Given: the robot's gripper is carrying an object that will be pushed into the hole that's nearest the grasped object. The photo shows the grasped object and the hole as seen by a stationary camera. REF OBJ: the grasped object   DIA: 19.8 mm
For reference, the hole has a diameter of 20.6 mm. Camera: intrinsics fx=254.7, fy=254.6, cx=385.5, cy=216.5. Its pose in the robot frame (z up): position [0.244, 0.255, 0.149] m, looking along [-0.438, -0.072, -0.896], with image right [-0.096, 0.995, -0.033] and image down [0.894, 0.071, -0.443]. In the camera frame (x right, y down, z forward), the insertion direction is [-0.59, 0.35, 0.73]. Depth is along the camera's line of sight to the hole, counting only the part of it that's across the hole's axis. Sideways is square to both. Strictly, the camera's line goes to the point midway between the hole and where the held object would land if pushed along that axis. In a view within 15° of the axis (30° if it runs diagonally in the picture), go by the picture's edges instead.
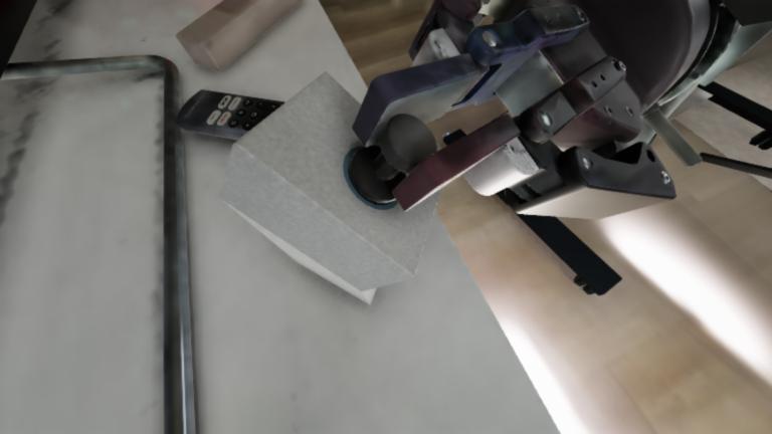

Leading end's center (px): (376, 175)
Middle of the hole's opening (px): (375, 177)
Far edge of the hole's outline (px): (390, 164)
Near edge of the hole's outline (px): (357, 191)
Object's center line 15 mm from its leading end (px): (400, 152)
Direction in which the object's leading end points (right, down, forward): [-0.47, 0.31, 0.82]
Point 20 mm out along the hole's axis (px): (414, 144)
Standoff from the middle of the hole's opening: 1.5 mm
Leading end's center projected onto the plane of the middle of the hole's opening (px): (374, 177)
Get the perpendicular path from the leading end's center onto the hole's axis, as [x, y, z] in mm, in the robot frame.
[-0.4, 0.2, -0.1]
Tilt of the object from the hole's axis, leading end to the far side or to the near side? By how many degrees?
Far side, 8°
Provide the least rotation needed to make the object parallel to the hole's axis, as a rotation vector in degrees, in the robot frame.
[-7, -4, 3]
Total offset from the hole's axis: 0.5 mm
